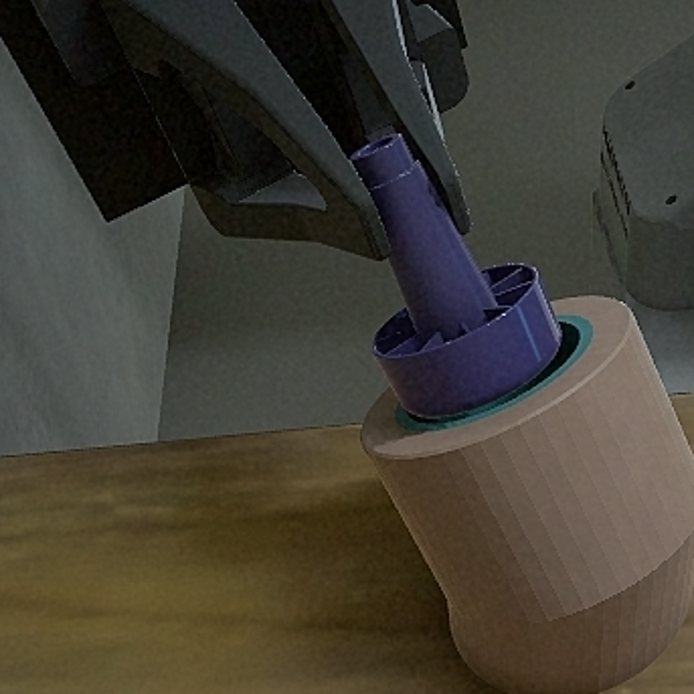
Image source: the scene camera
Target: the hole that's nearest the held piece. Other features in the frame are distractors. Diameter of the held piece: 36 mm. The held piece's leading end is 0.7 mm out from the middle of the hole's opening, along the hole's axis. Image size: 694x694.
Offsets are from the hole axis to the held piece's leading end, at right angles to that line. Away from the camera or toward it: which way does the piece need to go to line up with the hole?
away

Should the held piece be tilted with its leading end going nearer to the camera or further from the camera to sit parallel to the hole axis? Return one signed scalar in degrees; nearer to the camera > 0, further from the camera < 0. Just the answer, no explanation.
+1

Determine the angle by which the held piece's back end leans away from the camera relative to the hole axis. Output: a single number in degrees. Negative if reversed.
-1

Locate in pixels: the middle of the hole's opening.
(492, 371)

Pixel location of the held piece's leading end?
(485, 375)

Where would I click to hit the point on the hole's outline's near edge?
(508, 401)

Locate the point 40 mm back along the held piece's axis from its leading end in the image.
(398, 194)

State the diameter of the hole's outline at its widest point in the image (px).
190 px

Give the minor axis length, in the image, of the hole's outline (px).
65 px

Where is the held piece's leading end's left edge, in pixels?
(408, 412)

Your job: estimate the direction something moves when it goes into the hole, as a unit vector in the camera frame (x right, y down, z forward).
[0.41, 0.81, 0.43]

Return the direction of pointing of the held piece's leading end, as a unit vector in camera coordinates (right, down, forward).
[0.40, 0.80, 0.44]

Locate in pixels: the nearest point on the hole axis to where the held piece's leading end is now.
(491, 368)

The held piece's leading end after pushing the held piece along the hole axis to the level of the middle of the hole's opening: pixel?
(486, 378)
